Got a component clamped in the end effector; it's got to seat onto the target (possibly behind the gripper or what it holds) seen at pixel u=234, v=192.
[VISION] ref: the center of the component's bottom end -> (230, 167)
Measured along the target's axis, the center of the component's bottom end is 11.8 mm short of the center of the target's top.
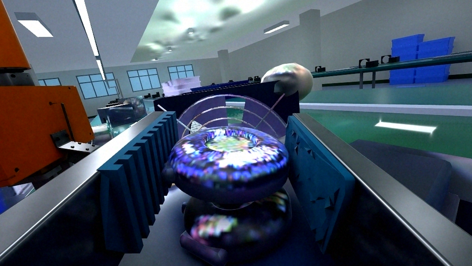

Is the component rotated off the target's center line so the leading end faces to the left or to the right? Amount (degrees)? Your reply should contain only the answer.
left, 9.6°
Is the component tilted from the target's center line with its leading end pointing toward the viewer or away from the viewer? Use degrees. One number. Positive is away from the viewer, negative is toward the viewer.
5.7
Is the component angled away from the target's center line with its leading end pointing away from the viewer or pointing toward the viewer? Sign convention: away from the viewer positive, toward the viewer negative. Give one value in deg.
5.7
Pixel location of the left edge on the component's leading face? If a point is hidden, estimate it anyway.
(171, 169)
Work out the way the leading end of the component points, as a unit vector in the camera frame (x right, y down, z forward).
[-0.03, 0.94, 0.35]
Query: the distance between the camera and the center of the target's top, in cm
8.2 cm
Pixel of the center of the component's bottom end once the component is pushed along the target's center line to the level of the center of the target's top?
(234, 192)
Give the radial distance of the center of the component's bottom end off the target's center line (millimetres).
0 mm
